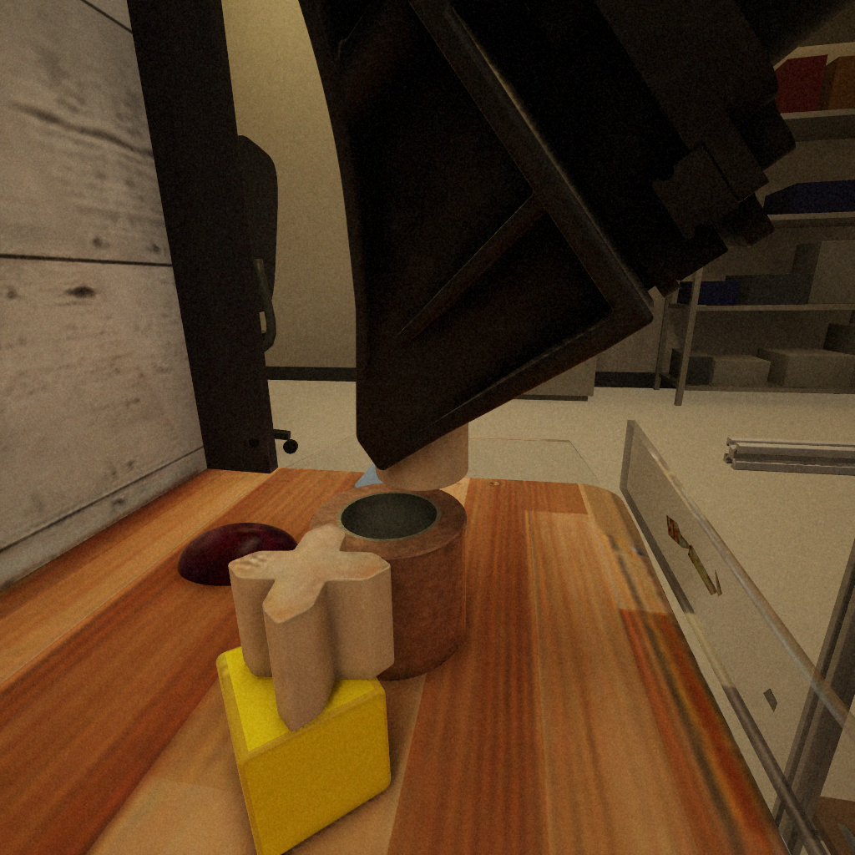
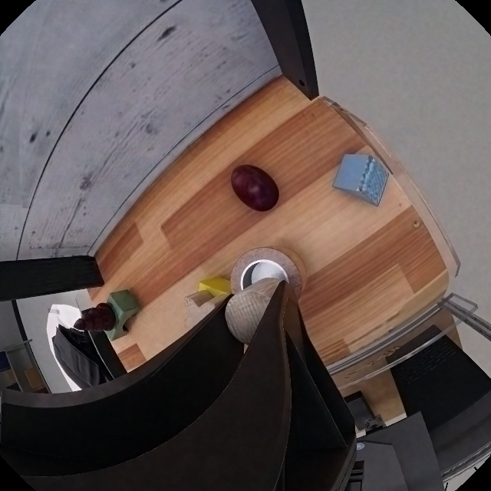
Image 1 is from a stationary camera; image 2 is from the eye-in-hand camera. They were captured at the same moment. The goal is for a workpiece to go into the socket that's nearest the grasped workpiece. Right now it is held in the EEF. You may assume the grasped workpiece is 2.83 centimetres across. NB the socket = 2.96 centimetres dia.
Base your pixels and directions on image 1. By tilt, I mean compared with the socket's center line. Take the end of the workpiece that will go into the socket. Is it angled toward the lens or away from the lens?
Away from the lens
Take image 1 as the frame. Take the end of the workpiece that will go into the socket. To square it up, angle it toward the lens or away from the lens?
Toward the lens
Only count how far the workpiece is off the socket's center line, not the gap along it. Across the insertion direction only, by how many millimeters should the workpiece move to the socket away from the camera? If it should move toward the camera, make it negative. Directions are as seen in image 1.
-1.2 mm
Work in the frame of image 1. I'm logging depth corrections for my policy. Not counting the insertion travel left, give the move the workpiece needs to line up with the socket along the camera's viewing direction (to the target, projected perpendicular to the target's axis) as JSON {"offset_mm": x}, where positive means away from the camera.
{"offset_mm": -1.2}
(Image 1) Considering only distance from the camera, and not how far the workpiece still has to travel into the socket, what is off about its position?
It is too far from the camera
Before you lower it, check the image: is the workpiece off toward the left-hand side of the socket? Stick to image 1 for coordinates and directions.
No
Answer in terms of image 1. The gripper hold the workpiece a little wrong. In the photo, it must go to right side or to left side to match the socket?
Left side
